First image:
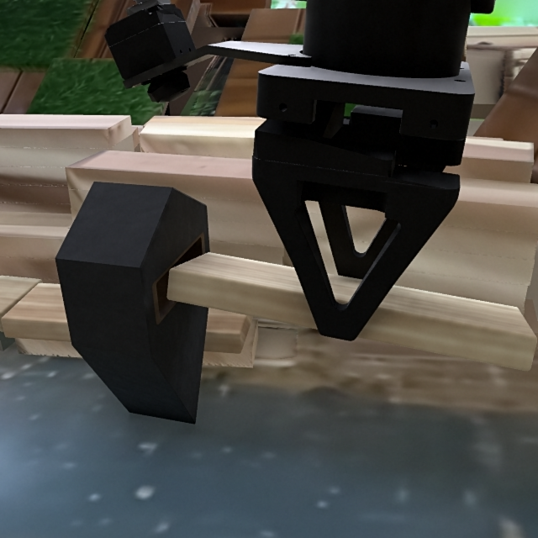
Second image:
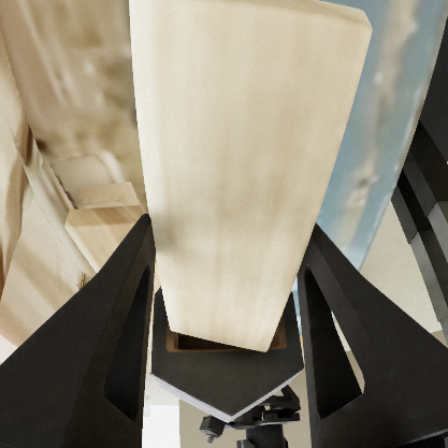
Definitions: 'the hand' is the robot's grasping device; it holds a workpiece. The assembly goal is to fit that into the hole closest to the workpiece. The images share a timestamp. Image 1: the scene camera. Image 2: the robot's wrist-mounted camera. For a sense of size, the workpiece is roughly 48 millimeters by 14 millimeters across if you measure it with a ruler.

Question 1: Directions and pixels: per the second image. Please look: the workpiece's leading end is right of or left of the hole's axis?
left

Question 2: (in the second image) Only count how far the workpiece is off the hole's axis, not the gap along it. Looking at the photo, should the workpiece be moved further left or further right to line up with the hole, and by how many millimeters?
Further right, 2.7 mm
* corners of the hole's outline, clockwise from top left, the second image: [174, 316], [275, 314], [280, 346], [173, 349]
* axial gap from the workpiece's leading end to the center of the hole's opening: 1.9 mm

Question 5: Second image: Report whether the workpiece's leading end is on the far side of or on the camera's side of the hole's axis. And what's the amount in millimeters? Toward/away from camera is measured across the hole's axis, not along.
0.0 mm
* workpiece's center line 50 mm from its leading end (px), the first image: [292, 293]
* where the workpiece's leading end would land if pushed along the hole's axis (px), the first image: [184, 273]
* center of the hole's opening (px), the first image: [182, 275]
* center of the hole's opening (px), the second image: [226, 332]
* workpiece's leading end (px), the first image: [188, 273]

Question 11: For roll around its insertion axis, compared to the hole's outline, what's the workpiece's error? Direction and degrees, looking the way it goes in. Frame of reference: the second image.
Clockwise 16°
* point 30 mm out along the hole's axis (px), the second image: [229, 309]
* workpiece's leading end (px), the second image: [220, 330]
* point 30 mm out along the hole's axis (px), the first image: [244, 282]
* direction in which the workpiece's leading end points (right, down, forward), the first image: [-0.96, -0.17, 0.22]
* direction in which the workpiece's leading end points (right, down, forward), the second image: [-0.09, 0.74, 0.66]
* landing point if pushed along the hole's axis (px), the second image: [220, 331]

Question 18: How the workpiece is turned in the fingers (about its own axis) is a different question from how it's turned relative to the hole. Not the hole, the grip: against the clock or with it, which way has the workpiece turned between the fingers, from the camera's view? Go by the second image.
with

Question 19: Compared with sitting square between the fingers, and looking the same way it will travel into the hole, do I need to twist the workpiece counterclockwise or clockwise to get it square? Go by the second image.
counterclockwise
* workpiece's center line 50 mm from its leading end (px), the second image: [225, 276]

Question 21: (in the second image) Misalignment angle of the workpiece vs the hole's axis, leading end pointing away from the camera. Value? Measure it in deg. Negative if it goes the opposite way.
-4
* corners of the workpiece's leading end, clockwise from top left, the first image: [168, 268], [207, 251], [204, 278], [165, 299]
